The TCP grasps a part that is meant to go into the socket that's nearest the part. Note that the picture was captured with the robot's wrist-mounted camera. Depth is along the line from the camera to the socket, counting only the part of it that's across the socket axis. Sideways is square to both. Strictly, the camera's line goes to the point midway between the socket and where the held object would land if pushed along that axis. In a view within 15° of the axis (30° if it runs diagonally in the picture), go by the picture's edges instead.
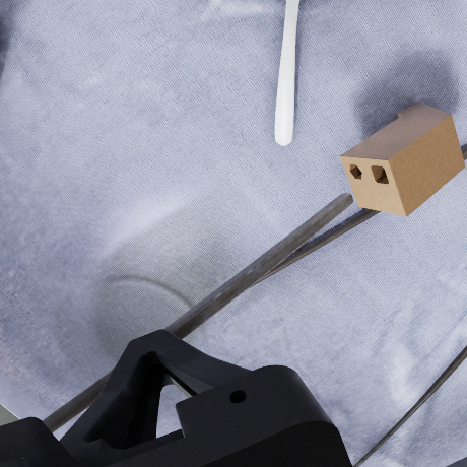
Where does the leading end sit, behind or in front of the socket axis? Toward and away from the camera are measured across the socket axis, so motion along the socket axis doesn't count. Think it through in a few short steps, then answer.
Leading end at (349, 196), socket at (379, 174)
Gap along the axis ≈ 26.9 mm
Pushed straight in, it lands at (385, 170)
Its miss has a component of 7.3 px toward the viewer
Scale that way ≈ 1.1 px/mm
Offset = 7.3 / 1.1 = 6.6 mm
So: In front
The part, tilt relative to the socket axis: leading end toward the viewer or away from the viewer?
Away
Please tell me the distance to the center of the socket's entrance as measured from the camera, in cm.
24.8 cm
